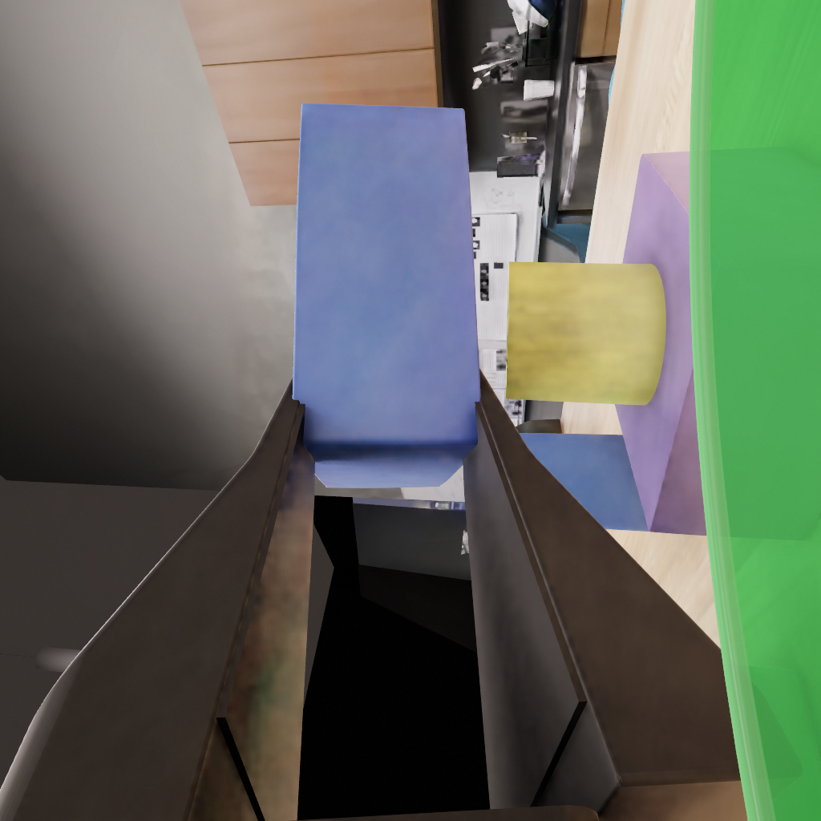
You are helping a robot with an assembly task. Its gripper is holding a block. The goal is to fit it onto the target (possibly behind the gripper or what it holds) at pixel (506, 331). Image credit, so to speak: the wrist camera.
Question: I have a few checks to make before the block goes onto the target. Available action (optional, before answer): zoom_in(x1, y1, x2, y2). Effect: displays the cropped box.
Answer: zoom_in(170, 160, 670, 660)
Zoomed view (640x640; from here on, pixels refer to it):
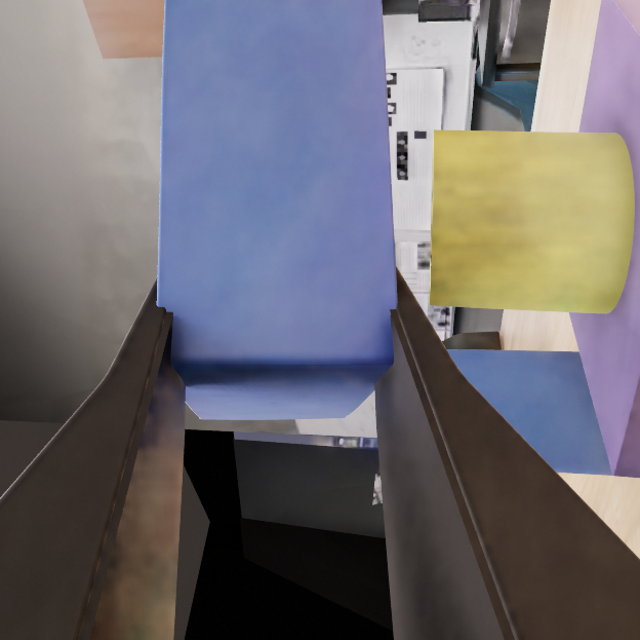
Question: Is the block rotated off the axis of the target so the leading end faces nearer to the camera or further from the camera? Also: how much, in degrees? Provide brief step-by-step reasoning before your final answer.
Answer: If it were straight, the block would be seen about 95° from end-on
It's seen about 82° from end-on
Its back end leans 95 - 82 = 13° nearer to the camera, so its leading end points further from the camera
Answer: Further, 13°
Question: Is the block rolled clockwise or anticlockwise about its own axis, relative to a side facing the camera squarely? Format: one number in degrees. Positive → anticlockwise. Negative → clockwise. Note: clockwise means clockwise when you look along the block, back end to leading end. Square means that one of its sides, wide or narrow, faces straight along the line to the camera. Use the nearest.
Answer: +22
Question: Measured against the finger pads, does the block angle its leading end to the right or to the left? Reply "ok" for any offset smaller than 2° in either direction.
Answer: Right
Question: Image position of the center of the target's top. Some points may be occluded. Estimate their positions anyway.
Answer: [430, 219]
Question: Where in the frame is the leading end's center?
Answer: [359, 218]
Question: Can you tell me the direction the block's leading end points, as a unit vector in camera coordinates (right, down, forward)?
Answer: [1.00, -0.01, 0.07]
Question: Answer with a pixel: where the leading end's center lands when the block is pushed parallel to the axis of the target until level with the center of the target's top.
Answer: [431, 218]
